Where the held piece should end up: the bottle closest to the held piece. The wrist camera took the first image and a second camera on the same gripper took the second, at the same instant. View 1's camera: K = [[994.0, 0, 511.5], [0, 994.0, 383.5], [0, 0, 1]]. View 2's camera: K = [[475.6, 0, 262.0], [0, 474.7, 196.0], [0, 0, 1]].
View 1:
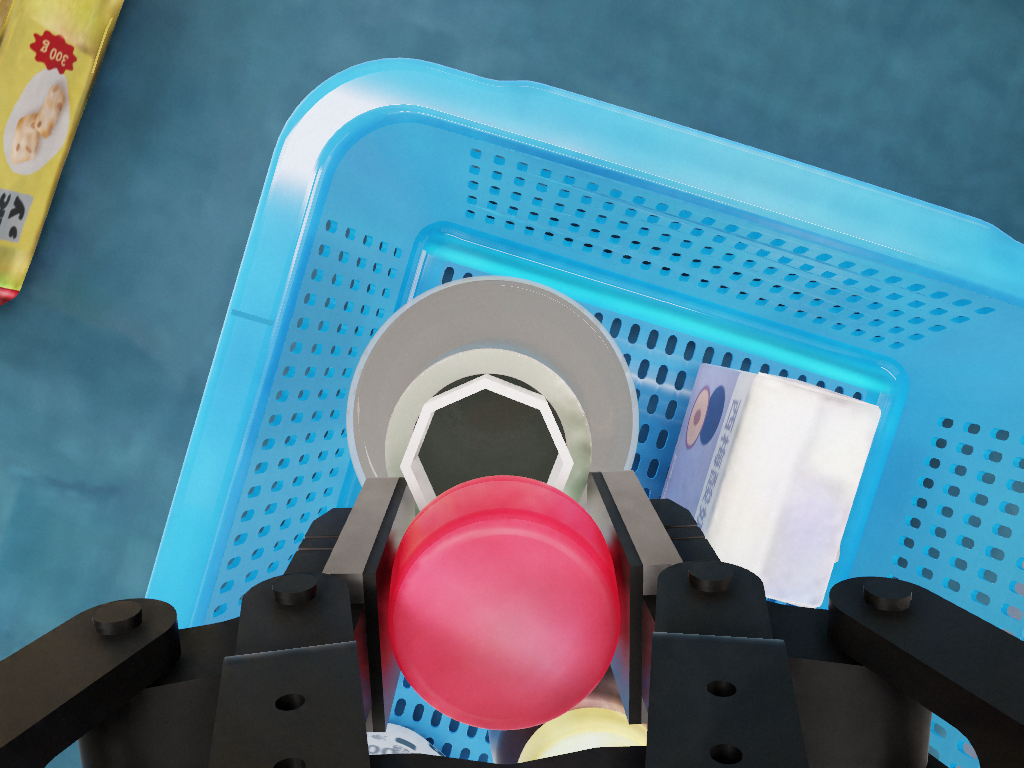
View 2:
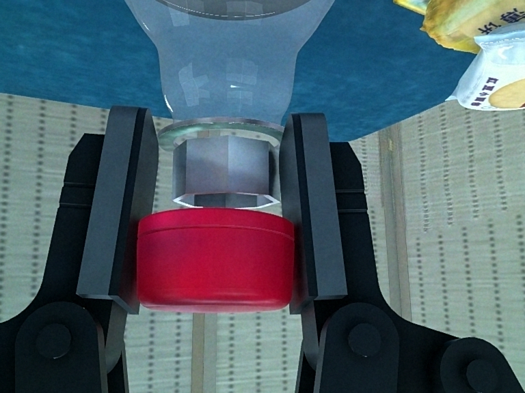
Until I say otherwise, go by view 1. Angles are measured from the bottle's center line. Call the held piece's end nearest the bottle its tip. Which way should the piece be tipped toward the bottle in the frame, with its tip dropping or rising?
dropping
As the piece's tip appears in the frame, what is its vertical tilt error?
Tip tilted up
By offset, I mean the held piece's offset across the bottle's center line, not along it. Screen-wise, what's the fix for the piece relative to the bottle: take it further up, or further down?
Take it further up on the screen.
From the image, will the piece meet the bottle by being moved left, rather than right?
Yes
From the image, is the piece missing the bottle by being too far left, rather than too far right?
No
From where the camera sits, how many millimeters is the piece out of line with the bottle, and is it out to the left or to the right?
2 mm, to the right
